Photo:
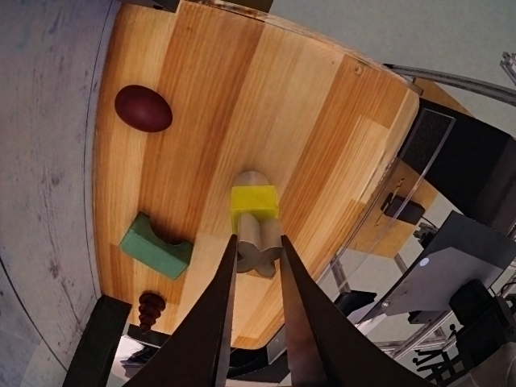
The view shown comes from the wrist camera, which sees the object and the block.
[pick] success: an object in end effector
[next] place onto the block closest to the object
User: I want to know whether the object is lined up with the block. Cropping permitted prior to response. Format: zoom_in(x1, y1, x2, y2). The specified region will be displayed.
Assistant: zoom_in(190, 160, 290, 260)
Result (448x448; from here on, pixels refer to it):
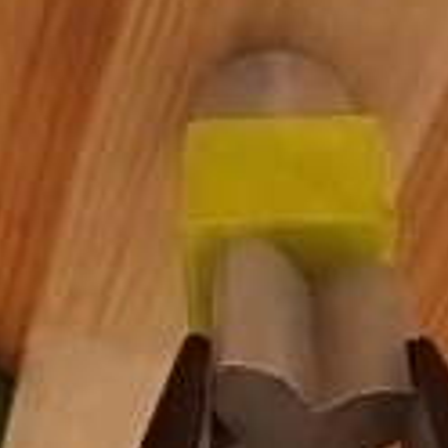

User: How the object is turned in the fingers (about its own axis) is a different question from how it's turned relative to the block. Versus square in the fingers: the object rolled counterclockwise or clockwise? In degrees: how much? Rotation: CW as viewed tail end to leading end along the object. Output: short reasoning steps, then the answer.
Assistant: Across its leading end, its midline runs from [203, 305] to [381, 337]
Square in the fingers, that would run from [201, 320] to [384, 322]
So it's rolled about 12° clockwise
So: Clockwise, 12°

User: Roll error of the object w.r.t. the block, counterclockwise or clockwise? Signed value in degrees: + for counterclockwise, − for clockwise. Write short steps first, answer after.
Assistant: Across its leading end, its midline runs from [203, 305] to [381, 337]
Matched to the block, that would run from [202, 325] to [384, 317]
So it's rolled about 16° clockwise
So: -16

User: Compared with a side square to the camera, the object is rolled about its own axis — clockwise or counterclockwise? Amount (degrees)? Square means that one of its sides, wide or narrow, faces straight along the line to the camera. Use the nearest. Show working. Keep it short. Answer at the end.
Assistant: Across its leading end, its midline runs from [203, 305] to [381, 337]
Square to the camera, that would run from [202, 326] to [384, 316]
So it's rolled about 17° clockwise
So: Clockwise, 17°

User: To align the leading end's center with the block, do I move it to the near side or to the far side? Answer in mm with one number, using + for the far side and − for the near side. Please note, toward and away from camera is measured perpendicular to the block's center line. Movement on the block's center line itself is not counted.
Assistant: 0.4

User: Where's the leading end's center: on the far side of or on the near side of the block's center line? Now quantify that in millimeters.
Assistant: Near side, 0.4 mm
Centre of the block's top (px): [290, 310]
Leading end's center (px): [293, 322]
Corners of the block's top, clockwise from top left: [177, 224], [395, 216], [390, 387], [195, 394]
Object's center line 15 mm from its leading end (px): [297, 397]
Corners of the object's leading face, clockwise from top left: [223, 231], [407, 267], [356, 401], [186, 372]
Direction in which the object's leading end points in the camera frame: [-0.04, -0.50, 0.87]
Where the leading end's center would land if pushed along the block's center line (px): [292, 308]
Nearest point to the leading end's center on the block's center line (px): [290, 324]
